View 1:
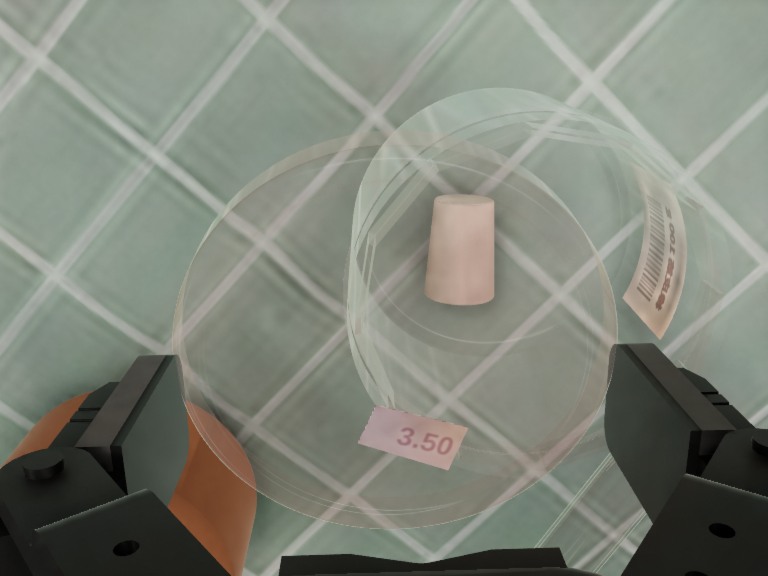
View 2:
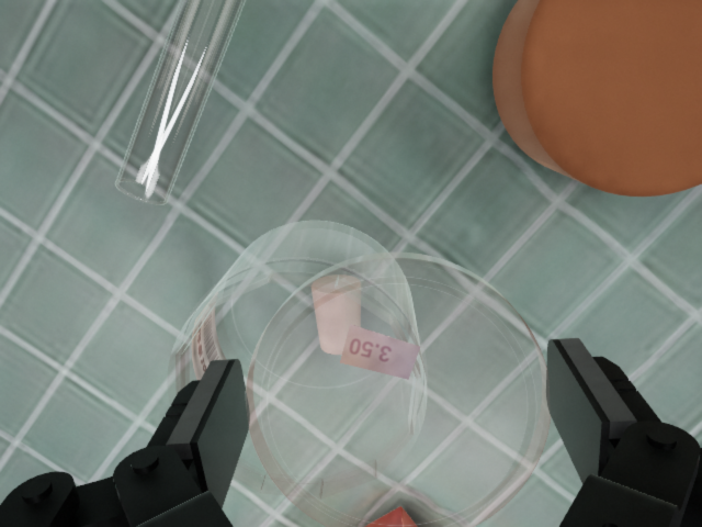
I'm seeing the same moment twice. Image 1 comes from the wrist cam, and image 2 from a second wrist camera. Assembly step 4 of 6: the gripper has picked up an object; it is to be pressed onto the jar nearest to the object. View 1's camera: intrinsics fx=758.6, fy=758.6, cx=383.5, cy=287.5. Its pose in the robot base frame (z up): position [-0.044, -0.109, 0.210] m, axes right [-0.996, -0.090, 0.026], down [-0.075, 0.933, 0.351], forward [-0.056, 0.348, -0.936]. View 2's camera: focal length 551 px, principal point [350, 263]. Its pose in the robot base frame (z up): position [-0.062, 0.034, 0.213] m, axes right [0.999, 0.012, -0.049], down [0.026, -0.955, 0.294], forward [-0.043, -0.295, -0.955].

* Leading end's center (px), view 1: [394, 336]
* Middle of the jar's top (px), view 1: [539, 314]
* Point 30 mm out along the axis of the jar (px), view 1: [578, 383]
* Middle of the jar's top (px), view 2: [296, 395]
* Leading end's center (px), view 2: [395, 394]
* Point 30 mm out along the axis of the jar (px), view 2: [278, 458]
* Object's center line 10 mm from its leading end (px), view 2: [395, 409]
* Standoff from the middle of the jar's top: 5.2 mm
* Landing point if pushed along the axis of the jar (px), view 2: [394, 384]
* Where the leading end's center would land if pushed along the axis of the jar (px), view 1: [393, 326]
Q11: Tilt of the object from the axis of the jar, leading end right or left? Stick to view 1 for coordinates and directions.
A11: Right
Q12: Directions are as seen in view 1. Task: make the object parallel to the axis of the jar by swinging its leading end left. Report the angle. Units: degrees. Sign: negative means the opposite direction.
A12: 2
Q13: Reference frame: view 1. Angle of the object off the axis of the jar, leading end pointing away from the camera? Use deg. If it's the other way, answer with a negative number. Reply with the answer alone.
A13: -6
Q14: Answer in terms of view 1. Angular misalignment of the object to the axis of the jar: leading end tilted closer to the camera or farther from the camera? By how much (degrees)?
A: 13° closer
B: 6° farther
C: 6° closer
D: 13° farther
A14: C
